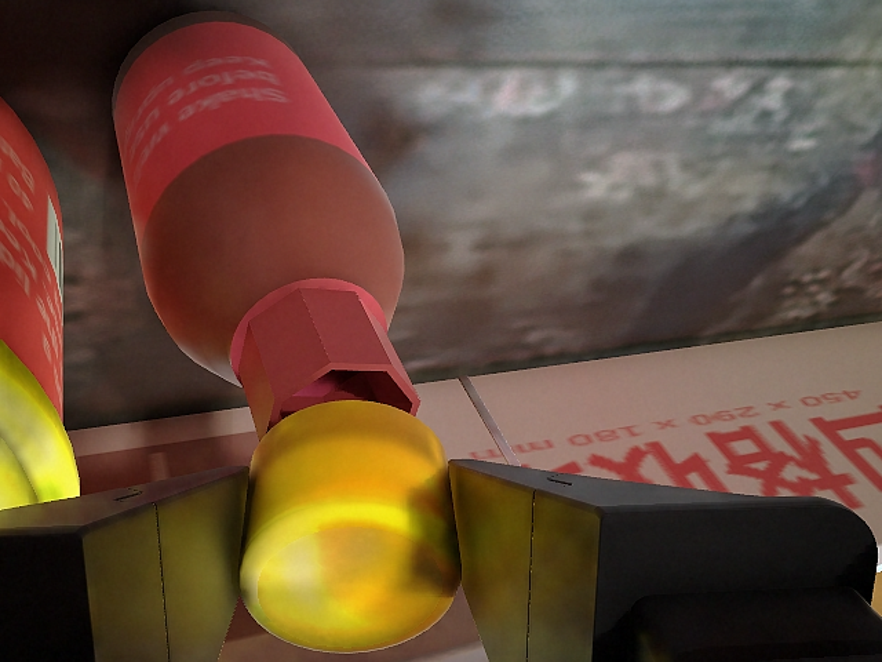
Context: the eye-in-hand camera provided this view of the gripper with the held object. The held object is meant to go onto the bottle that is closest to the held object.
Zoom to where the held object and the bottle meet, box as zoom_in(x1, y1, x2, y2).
zoom_in(130, 292, 500, 662)
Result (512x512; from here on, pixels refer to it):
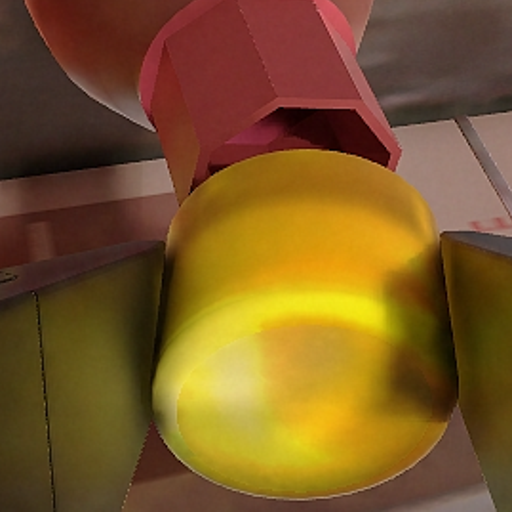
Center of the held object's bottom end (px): [304, 243]
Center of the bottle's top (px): [294, 183]
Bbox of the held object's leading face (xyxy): [172, 142, 434, 332]
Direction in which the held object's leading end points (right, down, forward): [-0.08, -0.58, 0.81]
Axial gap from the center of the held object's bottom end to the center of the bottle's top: 5.2 mm
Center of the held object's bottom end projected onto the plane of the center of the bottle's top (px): [294, 215]
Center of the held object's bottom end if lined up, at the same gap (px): [305, 211]

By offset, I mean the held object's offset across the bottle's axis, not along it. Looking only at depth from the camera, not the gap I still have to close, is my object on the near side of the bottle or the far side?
It's on the far side.

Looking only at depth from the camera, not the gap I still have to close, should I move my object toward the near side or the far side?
Toward the near side.

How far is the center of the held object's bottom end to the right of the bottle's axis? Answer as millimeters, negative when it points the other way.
-1.6

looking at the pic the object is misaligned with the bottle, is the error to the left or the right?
to the left

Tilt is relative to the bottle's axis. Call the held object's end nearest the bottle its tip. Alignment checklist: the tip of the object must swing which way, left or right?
left

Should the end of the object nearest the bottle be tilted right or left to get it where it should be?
left

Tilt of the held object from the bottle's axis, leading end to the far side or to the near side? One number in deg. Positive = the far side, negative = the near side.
+5
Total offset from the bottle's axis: 5.5 mm
